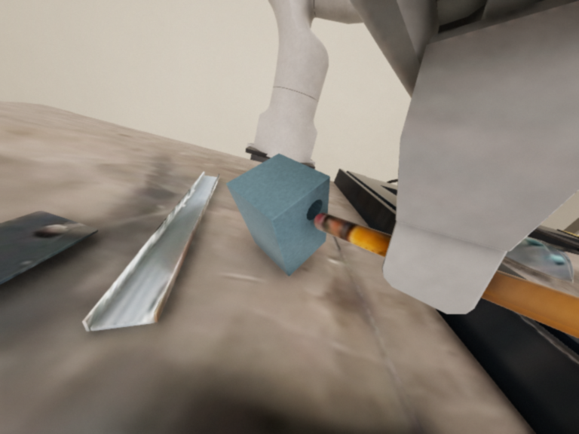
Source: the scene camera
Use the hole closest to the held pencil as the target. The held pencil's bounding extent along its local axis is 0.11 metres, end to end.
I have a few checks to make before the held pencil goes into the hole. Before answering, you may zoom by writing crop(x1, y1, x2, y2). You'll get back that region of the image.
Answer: crop(270, 160, 370, 260)
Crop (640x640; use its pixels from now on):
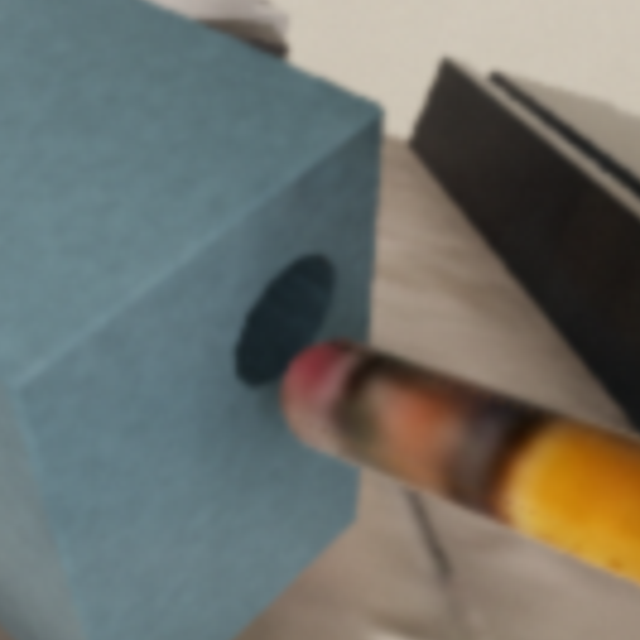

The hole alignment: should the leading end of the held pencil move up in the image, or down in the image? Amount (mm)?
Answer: Up, 3 mm

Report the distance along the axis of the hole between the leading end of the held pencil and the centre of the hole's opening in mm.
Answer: 3 mm

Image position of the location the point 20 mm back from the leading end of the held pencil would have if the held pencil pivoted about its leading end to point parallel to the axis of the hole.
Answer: (543, 539)

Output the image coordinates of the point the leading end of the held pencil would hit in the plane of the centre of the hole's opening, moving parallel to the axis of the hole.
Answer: (272, 362)

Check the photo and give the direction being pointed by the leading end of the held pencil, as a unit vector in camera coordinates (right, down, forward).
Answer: [-0.71, -0.29, 0.64]

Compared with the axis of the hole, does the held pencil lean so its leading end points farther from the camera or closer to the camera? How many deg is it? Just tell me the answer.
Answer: Farther, 7°

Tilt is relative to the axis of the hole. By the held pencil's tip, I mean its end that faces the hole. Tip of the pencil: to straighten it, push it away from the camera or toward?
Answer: Toward

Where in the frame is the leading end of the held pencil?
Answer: (304, 383)

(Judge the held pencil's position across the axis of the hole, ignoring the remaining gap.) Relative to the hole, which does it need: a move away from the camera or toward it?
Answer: toward

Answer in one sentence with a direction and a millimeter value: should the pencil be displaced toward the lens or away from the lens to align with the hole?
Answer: It should be displaced 2 mm toward the lens.

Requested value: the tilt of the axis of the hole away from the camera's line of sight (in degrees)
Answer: 63°

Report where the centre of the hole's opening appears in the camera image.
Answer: (286, 322)

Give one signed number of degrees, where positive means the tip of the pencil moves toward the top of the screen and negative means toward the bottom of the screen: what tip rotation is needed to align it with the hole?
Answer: 11

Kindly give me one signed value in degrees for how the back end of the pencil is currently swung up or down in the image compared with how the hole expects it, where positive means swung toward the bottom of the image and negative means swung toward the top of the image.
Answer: -11°

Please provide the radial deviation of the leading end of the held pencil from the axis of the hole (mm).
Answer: 4 mm
